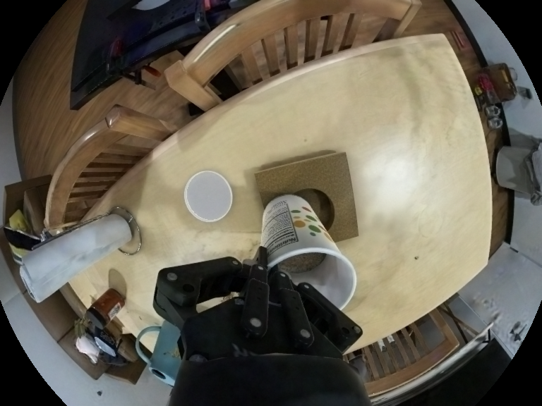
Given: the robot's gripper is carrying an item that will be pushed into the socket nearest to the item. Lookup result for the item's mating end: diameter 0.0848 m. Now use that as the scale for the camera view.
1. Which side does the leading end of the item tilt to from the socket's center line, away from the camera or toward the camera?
Toward
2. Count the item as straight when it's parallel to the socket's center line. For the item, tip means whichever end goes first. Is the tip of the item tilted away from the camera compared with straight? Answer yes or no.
no
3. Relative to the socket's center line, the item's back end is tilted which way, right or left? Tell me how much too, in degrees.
Right, 2.4°
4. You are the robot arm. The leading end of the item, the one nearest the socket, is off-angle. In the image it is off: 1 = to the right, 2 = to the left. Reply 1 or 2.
2
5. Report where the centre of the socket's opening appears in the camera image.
(309, 215)
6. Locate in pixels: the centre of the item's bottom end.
(288, 219)
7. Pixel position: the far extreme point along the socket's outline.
(314, 239)
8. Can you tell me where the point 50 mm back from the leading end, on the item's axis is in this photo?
(291, 233)
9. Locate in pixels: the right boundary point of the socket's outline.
(334, 207)
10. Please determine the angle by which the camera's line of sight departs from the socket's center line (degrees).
19.8°
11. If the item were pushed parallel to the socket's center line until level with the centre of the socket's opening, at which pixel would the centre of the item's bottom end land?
(288, 218)
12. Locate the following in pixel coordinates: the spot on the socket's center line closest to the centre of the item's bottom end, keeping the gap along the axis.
(309, 216)
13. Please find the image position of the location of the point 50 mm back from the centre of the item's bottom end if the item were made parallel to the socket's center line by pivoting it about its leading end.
(289, 231)
